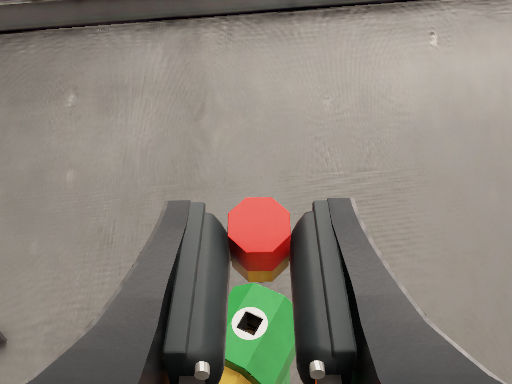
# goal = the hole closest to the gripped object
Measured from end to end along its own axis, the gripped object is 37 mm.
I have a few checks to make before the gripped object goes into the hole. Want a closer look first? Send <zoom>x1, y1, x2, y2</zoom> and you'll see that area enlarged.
<zoom>180, 180, 350, 350</zoom>
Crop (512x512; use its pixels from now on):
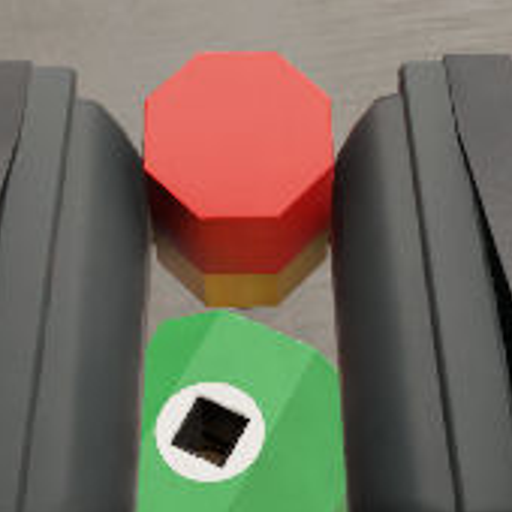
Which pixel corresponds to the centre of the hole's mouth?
x=210, y=430
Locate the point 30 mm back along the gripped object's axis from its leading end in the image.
x=239, y=168
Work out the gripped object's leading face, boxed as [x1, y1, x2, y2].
[222, 273, 266, 314]
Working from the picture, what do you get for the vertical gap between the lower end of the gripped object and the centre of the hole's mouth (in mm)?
30 mm
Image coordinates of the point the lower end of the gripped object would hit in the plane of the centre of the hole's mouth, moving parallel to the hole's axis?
x=252, y=433
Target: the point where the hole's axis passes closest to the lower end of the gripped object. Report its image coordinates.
x=196, y=291
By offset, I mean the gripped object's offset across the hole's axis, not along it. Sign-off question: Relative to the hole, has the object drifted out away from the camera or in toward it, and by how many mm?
In toward the camera, 1 mm
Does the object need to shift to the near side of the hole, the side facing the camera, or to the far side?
far
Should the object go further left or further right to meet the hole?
left
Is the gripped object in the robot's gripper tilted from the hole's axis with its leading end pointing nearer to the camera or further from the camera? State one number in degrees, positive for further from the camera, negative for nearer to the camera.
12
